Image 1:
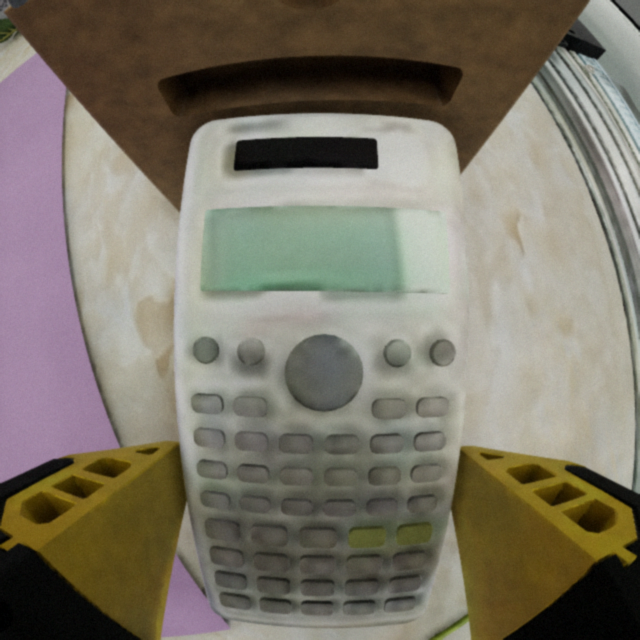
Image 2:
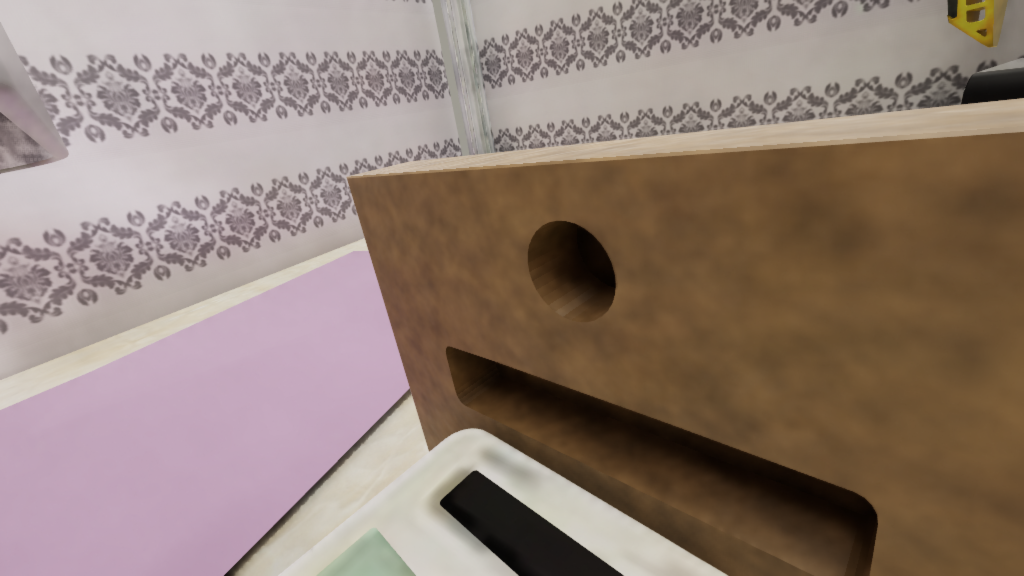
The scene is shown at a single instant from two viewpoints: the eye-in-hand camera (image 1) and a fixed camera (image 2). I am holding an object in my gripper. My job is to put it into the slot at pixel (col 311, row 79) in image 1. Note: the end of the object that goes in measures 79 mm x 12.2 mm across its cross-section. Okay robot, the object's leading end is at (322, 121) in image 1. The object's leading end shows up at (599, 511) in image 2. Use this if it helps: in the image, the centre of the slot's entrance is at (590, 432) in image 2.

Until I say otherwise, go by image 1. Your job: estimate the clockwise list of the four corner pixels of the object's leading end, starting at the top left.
(202, 119), (444, 119), (433, 138), (213, 137)

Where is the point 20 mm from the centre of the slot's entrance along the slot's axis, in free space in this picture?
(314, 131)

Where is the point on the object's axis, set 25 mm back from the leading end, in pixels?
(322, 193)

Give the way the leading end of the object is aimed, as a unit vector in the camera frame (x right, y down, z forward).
[0.01, -1.00, 0.00]

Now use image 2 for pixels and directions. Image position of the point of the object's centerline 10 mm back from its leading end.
(566, 552)

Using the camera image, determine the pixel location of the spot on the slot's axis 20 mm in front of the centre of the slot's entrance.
(519, 504)

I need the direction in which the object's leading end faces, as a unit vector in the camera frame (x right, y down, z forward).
[0.70, -0.46, 0.55]

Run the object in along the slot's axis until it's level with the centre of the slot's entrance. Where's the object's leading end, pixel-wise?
(611, 497)

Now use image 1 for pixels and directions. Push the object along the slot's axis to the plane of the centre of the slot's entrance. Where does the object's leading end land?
(322, 112)

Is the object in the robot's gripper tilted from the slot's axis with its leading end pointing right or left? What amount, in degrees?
right, 4.0°

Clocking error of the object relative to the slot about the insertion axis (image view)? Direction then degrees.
CCW 1.6 deg

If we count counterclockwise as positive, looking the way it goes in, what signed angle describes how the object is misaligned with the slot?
1.6°

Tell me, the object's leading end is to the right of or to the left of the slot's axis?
right

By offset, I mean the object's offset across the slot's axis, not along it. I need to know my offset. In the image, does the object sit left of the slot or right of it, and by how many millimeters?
Right of it, 2.3 mm

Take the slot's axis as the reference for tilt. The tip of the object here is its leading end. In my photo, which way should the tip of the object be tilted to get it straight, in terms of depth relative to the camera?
Away from the camera

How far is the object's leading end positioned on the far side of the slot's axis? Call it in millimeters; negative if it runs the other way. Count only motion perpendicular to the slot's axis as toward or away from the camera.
14.4

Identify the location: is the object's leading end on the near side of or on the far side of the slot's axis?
far side

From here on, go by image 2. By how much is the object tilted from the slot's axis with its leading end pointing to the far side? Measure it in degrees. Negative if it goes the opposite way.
-7.0

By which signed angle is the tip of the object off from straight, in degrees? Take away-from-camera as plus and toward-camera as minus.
-7.0°
